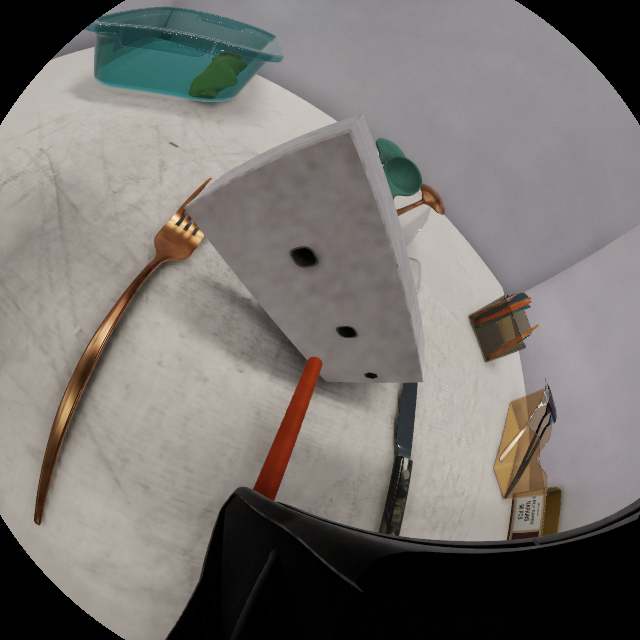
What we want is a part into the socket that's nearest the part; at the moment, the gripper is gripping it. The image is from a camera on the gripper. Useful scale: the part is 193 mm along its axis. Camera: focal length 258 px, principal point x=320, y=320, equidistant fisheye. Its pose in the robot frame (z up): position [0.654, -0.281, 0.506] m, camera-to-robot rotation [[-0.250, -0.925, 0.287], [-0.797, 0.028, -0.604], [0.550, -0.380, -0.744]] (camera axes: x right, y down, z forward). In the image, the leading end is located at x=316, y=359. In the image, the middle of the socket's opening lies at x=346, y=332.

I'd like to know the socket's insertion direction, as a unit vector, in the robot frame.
[0.83, -0.55, 0.00]
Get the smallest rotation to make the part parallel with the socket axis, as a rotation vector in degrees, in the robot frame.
[-1, -1, 6]
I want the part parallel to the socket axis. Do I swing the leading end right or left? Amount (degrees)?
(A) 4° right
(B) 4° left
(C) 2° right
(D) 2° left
B
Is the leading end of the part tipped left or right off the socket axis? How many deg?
Right, 4°
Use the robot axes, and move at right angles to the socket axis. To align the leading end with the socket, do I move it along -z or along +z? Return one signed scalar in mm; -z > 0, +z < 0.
4.0
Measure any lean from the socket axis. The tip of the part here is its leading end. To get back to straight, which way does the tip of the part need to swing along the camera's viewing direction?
Toward the camera
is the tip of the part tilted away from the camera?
yes
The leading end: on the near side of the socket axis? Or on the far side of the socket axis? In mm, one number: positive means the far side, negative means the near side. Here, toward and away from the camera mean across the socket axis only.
-9.7
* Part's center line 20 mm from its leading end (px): x=296, y=410
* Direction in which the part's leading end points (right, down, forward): [0.30, -0.73, 0.62]
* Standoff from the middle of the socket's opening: 20.7 mm
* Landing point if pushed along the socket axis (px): x=329, y=313
